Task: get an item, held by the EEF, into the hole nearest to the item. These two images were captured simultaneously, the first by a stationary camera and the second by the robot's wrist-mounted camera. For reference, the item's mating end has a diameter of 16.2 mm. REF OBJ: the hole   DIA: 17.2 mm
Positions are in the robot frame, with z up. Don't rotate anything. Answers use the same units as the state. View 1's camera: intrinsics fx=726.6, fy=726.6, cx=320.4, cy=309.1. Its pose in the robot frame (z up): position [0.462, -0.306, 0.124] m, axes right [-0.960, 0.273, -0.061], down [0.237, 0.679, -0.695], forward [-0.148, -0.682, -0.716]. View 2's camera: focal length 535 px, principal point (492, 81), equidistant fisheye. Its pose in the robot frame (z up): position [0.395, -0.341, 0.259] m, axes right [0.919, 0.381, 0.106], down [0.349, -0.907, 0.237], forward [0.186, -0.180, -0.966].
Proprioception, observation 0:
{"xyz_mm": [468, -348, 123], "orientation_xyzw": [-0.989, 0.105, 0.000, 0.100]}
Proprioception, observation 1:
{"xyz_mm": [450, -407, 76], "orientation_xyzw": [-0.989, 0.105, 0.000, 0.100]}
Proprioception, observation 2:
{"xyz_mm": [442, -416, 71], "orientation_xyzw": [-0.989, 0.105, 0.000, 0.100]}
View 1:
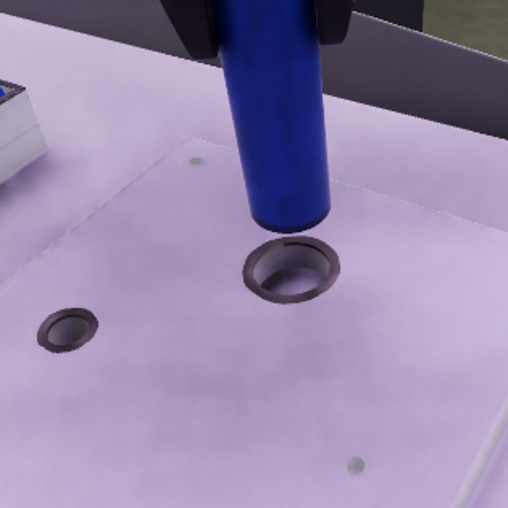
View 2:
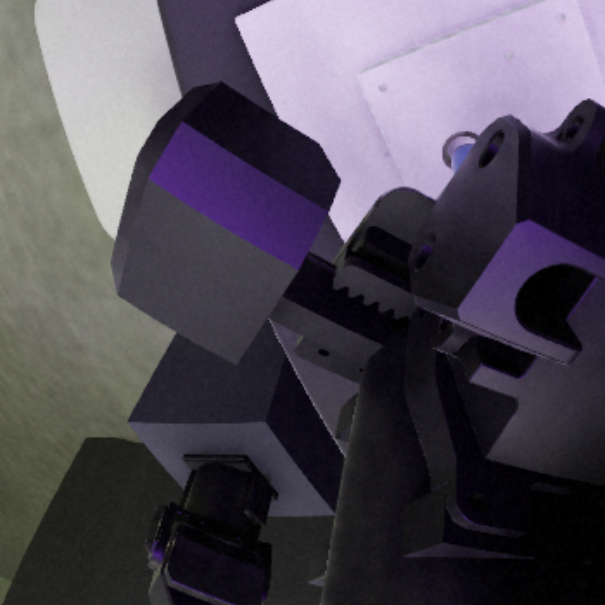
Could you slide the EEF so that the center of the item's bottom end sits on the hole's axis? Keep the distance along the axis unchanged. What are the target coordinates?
[443, -420, 71]

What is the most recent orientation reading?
[-0.989, 0.105, 0.000, 0.100]

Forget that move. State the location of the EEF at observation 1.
[450, -407, 76]

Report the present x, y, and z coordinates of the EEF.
[442, -416, 71]
